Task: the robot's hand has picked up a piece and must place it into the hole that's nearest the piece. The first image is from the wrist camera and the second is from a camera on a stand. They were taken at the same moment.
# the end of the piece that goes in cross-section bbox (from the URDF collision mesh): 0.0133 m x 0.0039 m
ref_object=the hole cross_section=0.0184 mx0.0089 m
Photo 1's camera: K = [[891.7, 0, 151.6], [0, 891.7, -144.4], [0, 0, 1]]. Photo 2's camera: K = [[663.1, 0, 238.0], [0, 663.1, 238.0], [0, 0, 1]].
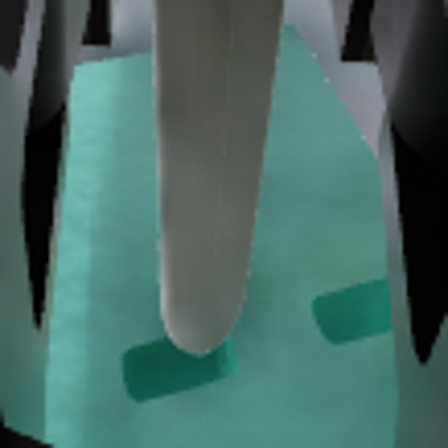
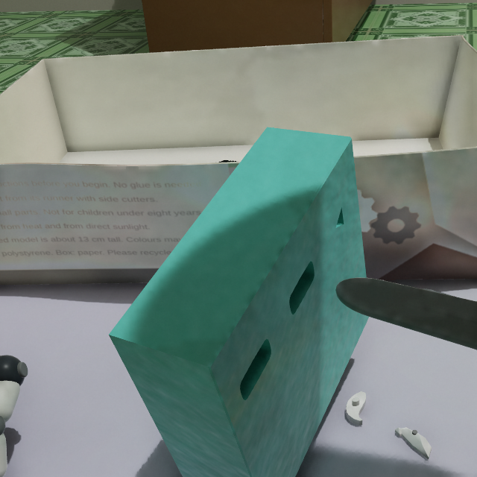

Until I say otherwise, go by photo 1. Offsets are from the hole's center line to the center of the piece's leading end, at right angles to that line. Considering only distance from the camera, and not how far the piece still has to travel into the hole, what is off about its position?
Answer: It is too close to the camera
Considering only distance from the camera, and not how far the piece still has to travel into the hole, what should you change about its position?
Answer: Move it farther from the camera
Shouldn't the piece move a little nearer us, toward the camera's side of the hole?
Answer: No
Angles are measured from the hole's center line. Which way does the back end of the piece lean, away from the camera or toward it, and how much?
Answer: Away from the camera, 2 degrees.
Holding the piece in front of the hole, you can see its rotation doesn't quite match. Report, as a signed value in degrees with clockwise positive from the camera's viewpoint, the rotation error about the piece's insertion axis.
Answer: -3 degrees
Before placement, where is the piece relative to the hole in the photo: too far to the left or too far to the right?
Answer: It's too far to the right.
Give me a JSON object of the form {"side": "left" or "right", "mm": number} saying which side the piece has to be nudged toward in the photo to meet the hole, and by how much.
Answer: {"side": "left", "mm": 3}
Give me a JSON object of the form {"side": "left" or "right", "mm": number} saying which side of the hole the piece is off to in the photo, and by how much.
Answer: {"side": "right", "mm": 3}
